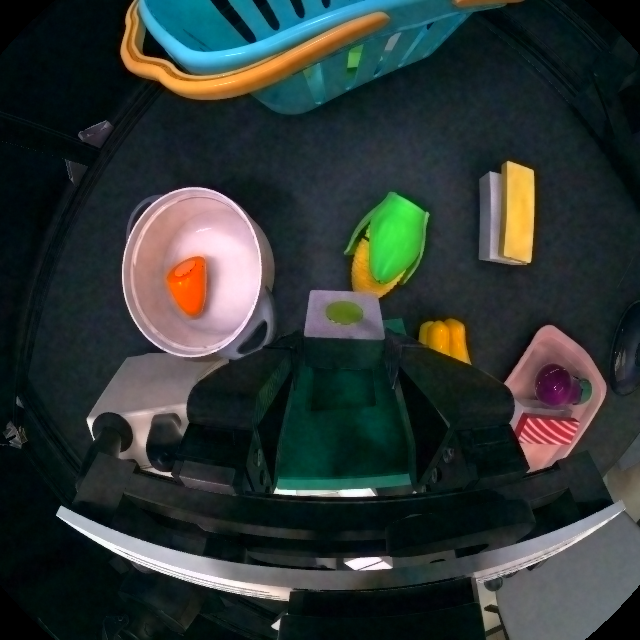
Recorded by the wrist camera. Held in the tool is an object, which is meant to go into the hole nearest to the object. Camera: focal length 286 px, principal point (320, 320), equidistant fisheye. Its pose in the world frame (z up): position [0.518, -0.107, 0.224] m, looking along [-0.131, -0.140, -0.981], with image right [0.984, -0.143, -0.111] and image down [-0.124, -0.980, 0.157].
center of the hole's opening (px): (340, 381)
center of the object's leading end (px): (341, 343)
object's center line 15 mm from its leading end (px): (343, 321)
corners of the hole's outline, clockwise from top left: (310, 360), (371, 354), (376, 406), (304, 411)
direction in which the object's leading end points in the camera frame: [-0.01, 0.77, 0.64]
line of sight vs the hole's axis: 41 deg
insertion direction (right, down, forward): [0.18, 0.79, 0.59]
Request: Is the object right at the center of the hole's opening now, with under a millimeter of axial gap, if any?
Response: no
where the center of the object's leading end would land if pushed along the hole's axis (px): (346, 366)
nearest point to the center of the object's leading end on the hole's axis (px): (335, 357)
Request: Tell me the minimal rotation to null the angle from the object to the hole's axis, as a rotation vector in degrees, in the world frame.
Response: [-3, -5, 9]
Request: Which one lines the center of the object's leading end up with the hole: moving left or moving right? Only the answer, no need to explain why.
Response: left
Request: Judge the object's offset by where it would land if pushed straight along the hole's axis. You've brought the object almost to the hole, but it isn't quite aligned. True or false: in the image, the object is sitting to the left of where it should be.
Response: False
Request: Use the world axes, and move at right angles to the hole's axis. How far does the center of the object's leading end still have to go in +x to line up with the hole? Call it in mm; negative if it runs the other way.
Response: -3.5
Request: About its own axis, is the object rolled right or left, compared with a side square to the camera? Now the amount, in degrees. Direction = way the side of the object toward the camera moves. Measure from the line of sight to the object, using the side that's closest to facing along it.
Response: 3 deg right
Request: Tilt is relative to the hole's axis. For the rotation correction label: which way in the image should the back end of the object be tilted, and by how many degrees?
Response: Left, 10°
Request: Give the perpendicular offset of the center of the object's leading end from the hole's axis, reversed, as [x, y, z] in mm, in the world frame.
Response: [-3.5, -5.1, 9.4]
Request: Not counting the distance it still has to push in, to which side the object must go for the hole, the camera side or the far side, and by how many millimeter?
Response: To the camera side, 10.2 mm.
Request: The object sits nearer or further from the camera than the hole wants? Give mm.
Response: Further, 10.2 mm.
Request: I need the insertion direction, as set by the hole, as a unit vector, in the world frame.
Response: [0.00, -0.88, -0.48]
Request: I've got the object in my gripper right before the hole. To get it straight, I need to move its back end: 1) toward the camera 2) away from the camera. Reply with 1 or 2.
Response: 2
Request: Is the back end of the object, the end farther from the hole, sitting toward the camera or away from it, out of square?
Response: Toward the camera
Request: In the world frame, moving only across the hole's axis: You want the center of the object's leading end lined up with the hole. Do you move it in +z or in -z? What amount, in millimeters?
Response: 9.4 mm +z
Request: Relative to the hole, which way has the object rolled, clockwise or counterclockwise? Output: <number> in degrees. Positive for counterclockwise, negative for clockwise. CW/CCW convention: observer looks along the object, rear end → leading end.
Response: 0
